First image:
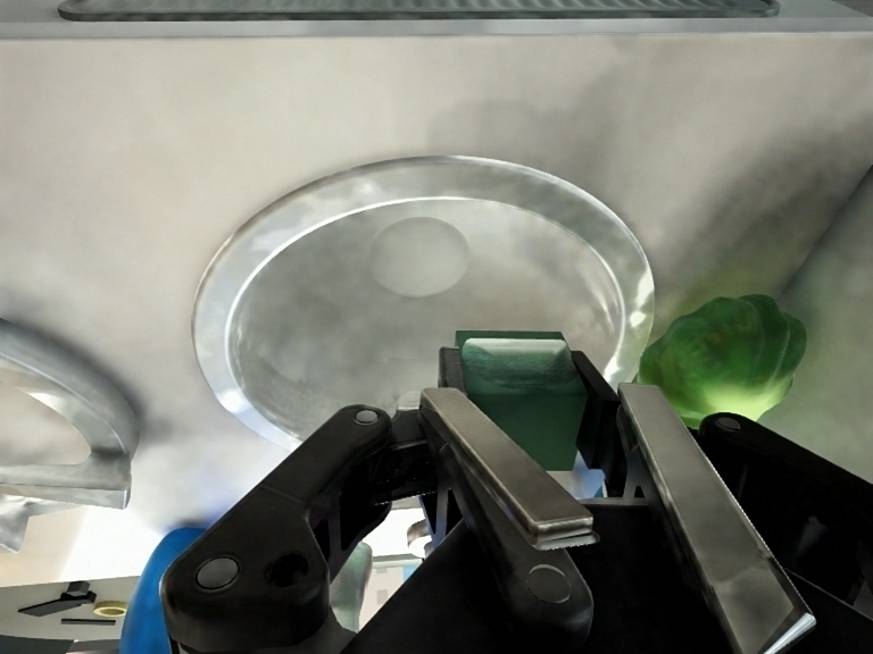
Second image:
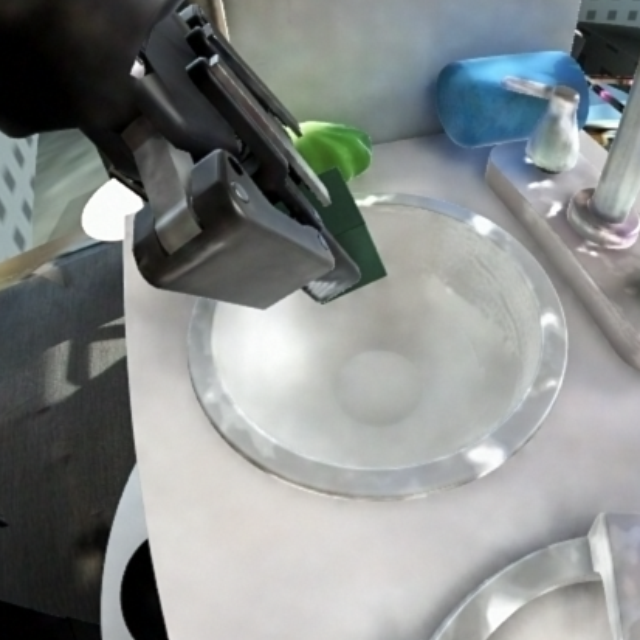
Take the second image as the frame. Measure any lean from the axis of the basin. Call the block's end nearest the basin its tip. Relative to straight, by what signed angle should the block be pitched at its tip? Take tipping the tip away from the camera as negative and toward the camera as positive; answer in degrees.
+8.6°
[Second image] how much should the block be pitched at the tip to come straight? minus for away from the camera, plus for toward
+8.6°
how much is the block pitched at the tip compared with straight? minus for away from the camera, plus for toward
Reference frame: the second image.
-8.6°
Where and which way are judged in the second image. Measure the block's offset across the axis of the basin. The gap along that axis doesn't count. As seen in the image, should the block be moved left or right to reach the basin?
Right
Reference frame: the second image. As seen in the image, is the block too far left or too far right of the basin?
Too far left
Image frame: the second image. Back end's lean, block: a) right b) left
b
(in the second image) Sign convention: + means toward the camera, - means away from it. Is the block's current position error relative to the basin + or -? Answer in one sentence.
The error is -.
